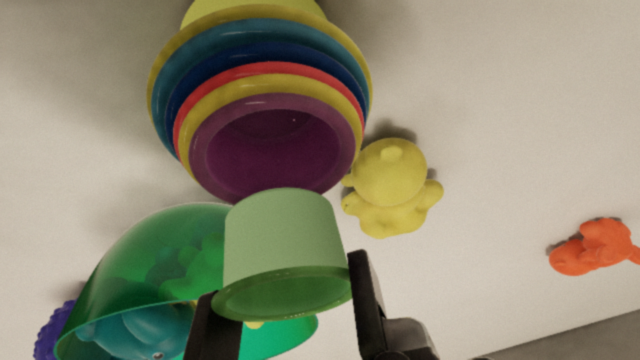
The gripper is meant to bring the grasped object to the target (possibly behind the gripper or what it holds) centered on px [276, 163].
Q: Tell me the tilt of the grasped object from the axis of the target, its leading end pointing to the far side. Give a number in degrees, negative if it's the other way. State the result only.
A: -4

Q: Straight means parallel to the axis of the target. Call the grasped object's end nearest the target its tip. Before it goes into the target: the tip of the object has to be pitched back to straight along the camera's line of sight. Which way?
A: Away from the lens

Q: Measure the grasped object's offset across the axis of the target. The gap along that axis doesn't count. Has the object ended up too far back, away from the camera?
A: Yes

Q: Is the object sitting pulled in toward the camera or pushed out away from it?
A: Pushed out away from the camera, 30.1 mm.
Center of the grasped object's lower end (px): (279, 213)
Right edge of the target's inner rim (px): (344, 155)
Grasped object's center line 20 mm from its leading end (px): (285, 258)
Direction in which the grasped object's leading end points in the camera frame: [-0.16, -0.81, 0.56]
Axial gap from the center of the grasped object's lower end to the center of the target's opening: 1.6 mm
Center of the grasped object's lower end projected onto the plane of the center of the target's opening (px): (279, 210)
